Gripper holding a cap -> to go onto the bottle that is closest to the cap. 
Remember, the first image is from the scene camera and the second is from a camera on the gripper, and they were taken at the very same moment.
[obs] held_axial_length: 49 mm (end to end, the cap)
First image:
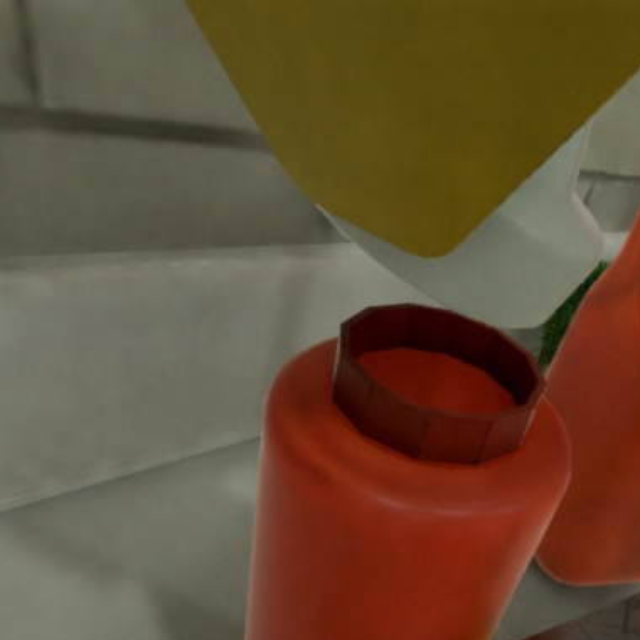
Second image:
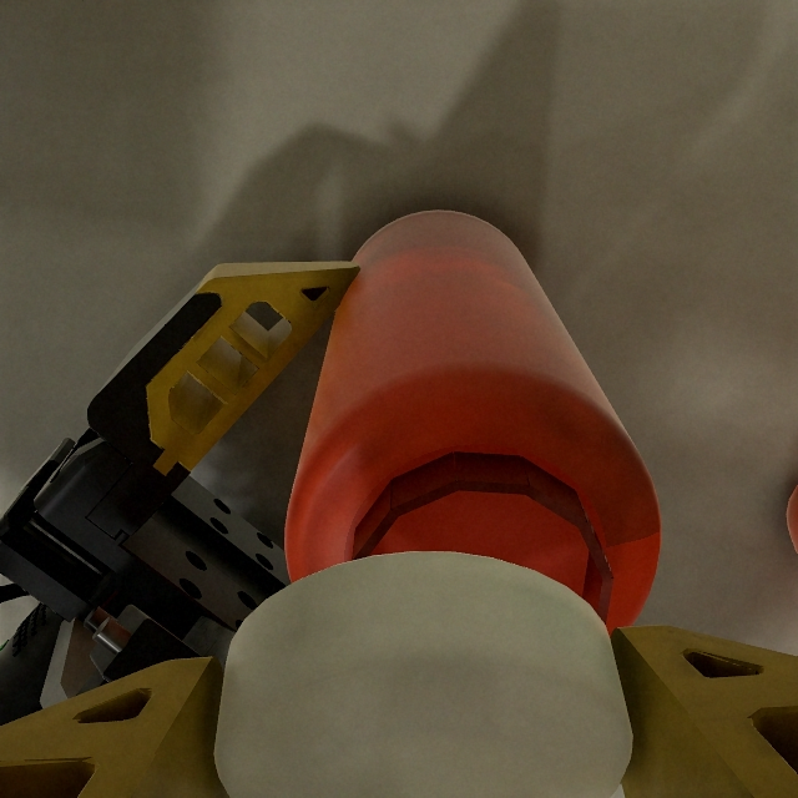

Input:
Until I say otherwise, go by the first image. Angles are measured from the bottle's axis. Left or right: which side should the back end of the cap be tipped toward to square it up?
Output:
Left
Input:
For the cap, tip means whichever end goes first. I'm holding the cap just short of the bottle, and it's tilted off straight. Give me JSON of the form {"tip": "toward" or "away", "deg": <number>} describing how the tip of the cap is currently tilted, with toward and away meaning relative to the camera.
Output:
{"tip": "away", "deg": 3}
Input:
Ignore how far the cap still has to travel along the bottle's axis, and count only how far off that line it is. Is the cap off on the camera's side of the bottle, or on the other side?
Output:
the camera's side
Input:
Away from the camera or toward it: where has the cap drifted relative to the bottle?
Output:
Toward it
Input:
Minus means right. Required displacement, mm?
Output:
-7.2 mm
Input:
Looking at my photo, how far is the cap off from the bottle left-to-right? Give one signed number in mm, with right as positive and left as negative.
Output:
-7.2 mm
